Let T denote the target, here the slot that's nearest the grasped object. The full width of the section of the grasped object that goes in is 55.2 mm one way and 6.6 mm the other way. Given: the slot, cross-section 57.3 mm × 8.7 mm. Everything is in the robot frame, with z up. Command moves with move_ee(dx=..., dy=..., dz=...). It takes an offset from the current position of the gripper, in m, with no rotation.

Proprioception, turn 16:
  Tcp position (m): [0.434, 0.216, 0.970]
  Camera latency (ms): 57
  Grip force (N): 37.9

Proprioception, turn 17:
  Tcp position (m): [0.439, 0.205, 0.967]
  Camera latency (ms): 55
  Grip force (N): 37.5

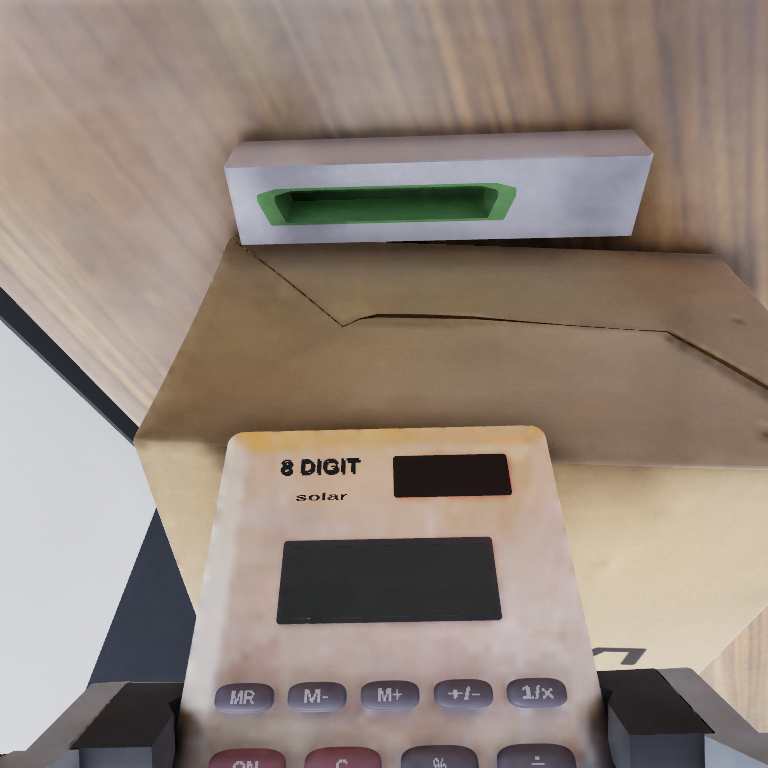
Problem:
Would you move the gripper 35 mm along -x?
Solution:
move_ee(dx=-0.035, dy=0.000, dz=0.000)
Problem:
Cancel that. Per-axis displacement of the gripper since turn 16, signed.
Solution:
[0.005, -0.011, -0.003]
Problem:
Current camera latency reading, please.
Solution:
55 ms
